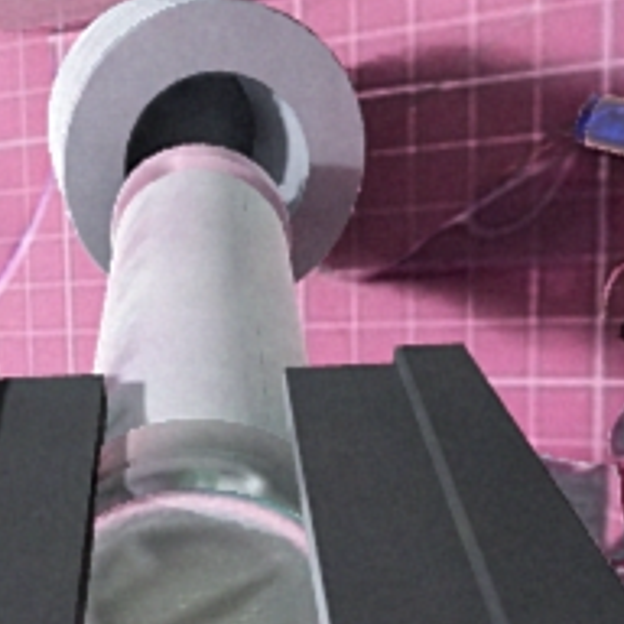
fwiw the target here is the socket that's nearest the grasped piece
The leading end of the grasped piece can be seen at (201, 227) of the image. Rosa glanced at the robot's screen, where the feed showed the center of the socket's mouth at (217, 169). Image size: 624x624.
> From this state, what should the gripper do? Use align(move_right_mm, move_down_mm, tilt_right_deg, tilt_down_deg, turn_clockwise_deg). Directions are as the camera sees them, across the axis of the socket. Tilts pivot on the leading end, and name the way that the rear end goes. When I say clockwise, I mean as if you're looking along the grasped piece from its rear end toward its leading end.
align(2.8, -5.4, 12, -8, 0)
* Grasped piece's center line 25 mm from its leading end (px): (198, 339)
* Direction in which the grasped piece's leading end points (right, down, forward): [0.03, -0.57, 0.82]
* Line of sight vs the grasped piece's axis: 23°
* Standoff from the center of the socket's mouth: 5 mm
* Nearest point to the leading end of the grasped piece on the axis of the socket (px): (226, 178)
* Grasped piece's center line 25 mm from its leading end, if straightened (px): (257, 302)
